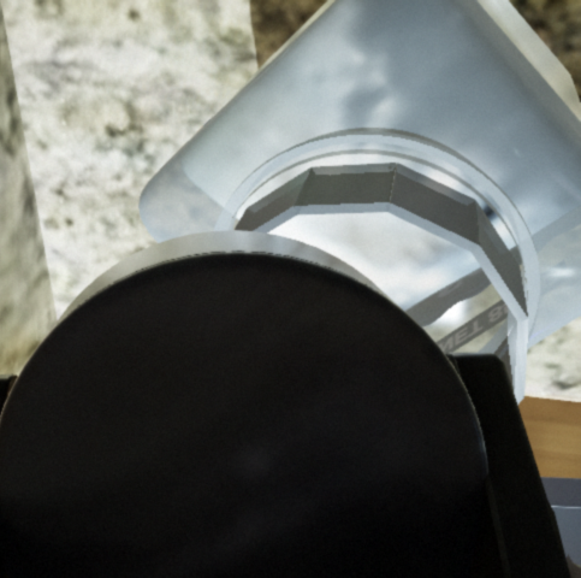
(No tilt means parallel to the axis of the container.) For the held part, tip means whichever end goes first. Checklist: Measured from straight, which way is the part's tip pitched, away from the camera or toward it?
The tip is pitched 22° away from the camera.
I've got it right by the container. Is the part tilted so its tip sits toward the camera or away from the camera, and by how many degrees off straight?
Tip away from the camera, 22°
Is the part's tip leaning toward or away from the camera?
It's leaning away from the camera.
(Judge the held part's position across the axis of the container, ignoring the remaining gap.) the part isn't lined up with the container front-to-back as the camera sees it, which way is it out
back, away from the camera
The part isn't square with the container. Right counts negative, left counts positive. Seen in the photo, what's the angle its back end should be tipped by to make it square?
11°
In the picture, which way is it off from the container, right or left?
left
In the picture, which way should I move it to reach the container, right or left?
right
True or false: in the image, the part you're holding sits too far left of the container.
True
